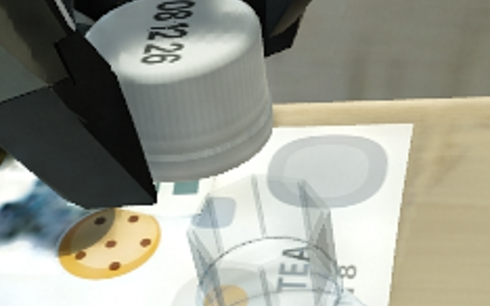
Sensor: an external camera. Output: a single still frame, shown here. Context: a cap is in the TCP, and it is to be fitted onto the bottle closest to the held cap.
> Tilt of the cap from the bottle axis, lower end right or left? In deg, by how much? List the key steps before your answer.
Lower end at [184, 134]
20 mm back along its center line: [170, 33]
If it were straight, that would be at [162, 40]
The difference has a component of 9.2 px right
At about 5.99 px/mm, that's 9.2 / 5.99 = 1.5 mm
Its back end leans asin(1.5 / 20) = 4° that way, so its lower end points left
So: Left, 4°

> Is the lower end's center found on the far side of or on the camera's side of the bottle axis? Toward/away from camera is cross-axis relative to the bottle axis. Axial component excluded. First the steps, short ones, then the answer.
Lower end at [184, 134], bottle at [256, 220]
Gap along the axis ≈ 17.7 mm
Pushed straight on, it lands at [202, 207]
Its miss has a component of 24.1 px away from the camera
Scale that way ≈ 3.51 px/mm
Offset = 24.1 / 3.51 = 6.9 mm
So: Far side

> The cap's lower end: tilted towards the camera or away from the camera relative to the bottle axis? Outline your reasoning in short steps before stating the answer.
If it were straight, the cap would be seen about 53° from end-on
It's seen about 58° from end-on
Its back end leans 58 - 53 = 5° away from the camera, so its lower end points towards the camera
So: Towards

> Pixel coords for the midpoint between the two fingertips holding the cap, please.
[185, 139]

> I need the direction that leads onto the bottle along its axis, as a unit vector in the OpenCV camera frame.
[0.23, 0.66, 0.71]

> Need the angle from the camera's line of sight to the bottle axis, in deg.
48°

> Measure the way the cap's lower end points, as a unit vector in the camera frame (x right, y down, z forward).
[0.16, 0.74, 0.66]
